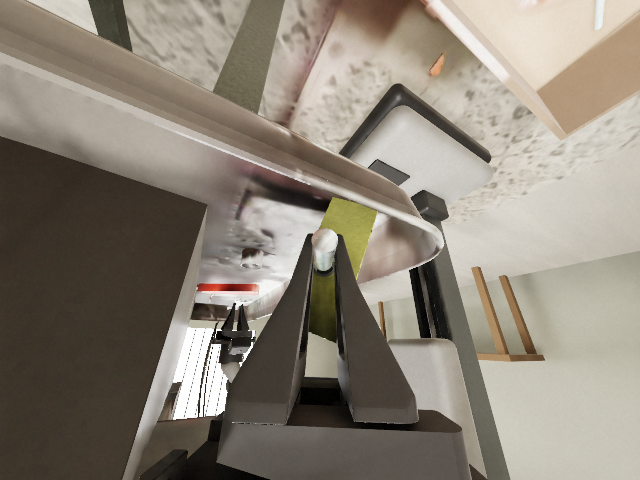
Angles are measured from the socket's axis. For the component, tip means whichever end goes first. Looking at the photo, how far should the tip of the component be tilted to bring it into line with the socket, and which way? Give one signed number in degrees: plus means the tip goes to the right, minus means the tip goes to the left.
4°
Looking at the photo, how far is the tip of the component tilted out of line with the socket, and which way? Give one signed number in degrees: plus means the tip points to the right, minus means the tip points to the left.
-4°
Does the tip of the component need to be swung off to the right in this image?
Yes.
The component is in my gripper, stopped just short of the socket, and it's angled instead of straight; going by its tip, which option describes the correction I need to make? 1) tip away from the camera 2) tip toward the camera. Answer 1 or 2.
2
